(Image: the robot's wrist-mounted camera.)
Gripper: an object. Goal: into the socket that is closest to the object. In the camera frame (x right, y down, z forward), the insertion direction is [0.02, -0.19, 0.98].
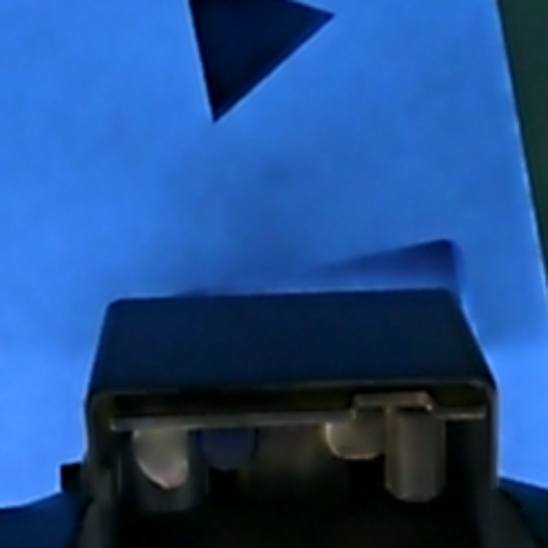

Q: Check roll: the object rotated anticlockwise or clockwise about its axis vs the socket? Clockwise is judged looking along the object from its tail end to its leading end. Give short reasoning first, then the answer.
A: Across its leading end, its midline runs from (107, 385) to (459, 374)
Matched to the socket, that would run from (111, 413) to (456, 346)
So it's rolled about 10° clockwise
Answer: clockwise

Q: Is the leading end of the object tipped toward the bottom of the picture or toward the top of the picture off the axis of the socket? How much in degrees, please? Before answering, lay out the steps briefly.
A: Leading end at (282, 379)
30 mm back along its center line: (290, 454)
If it were straight, that would be at (294, 439)
The difference has a component of 14.7 px toward the bottom of the picture
At about 7.69 px/mm, that's 14.7 / 7.69 = 1.9 mm
Its tail end leans asin(1.9 / 30) = 4° that way, so its leading end points toward the top of the picture
Answer: up, 4°

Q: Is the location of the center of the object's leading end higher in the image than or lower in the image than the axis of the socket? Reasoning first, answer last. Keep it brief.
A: Leading end at (282, 379), socket at (309, 358)
Gap along the axis ≈ 18.4 mm
Pushed straight in, it lands at (277, 349)
Its miss has a component of 8.6 px toward the top of the picture
Scale that way ≈ 6.43 px/mm
Offset = 8.6 / 6.43 = 1.3 mm
Answer: higher

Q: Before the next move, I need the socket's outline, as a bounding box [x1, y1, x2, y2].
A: [124, 235, 492, 477]

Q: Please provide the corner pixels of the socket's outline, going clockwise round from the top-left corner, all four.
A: (124, 304), (459, 235), (492, 411), (163, 477)

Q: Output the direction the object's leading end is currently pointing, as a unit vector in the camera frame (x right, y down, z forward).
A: [0.03, -0.25, 0.97]

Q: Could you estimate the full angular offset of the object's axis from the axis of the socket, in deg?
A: 4°
